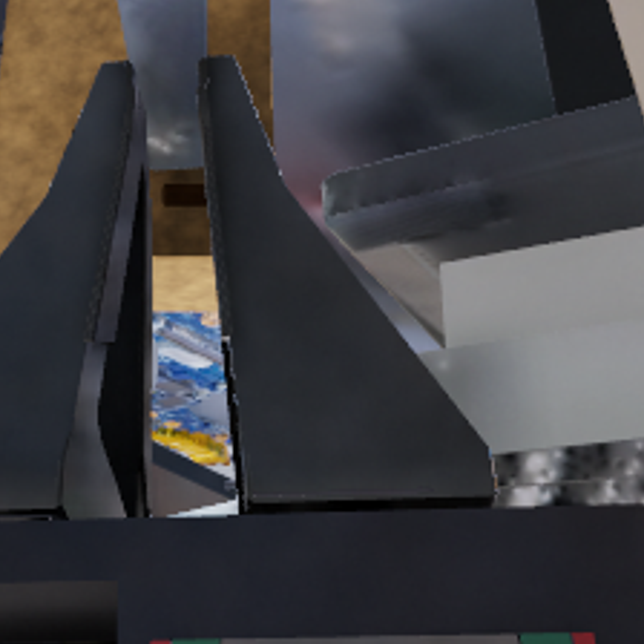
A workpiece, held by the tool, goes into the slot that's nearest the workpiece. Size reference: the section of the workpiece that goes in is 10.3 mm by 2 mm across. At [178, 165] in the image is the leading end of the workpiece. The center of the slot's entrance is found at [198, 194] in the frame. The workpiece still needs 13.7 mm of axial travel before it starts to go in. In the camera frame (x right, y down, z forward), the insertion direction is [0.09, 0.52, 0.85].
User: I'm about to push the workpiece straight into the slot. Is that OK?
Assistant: Not yet. Swing the workpiece's back end 6° to the near side, pivoting on its leading end. Roll it 4° clockwise, as seen from its back end. Shift the workpiece 3 mm right and 2 mm to the far side. Then guide it straight in.
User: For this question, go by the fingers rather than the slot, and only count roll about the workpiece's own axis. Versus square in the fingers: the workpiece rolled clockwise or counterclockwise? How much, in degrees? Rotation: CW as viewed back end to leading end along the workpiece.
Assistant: Counterclockwise, 1°
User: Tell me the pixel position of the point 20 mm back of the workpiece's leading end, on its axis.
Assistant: [171, 85]
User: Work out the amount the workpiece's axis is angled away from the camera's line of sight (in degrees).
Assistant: 35°
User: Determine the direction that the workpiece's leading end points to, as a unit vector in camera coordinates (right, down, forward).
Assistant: [0.09, 0.60, 0.79]
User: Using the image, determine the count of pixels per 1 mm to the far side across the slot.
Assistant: 5.2
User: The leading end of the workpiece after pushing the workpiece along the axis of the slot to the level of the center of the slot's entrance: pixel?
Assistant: [182, 205]
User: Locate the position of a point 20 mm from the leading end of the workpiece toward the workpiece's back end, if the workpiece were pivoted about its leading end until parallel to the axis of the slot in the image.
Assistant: [171, 97]
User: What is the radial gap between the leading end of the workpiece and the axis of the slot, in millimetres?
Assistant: 3 mm
